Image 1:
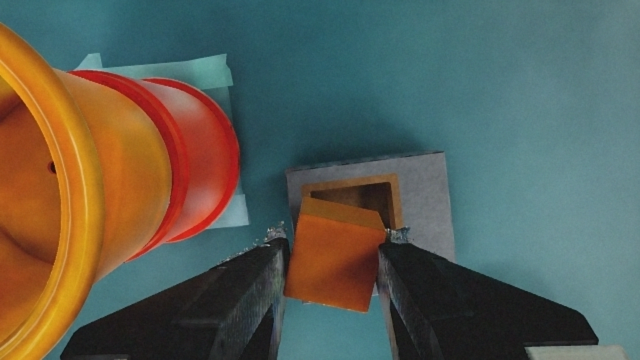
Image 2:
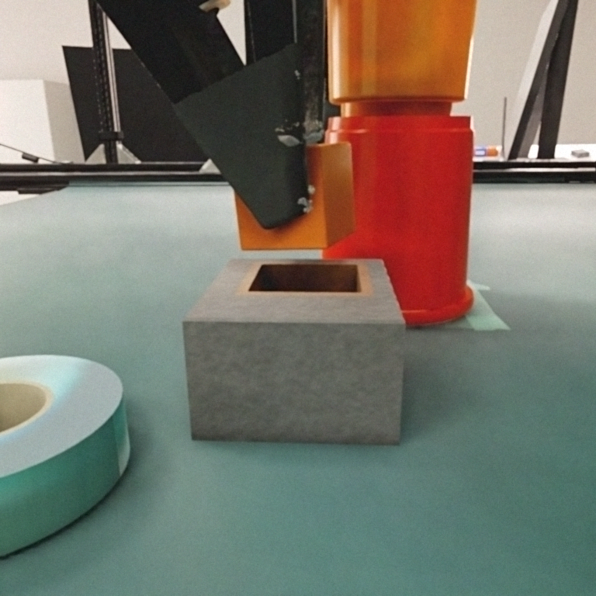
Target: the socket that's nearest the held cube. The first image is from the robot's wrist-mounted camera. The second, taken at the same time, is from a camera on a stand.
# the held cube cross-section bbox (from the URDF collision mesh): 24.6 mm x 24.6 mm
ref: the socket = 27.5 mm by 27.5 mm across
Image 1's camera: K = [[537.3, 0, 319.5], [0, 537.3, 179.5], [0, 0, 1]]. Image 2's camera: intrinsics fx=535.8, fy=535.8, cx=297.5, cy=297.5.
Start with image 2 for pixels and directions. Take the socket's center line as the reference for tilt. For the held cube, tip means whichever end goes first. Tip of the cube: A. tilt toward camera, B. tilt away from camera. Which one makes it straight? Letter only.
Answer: B

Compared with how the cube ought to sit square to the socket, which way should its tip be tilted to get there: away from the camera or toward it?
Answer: Away from the camera

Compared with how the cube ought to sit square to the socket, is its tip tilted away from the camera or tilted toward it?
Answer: Toward it

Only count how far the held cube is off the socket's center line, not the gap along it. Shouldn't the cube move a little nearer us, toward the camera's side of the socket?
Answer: Yes

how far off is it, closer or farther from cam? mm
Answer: farther, 8.0 mm

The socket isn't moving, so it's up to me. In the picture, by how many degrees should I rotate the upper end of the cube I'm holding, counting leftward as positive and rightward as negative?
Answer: -5°

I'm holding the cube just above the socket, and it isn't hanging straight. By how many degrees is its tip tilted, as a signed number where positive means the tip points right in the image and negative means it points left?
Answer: 5°

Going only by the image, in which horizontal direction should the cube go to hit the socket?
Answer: Rightward
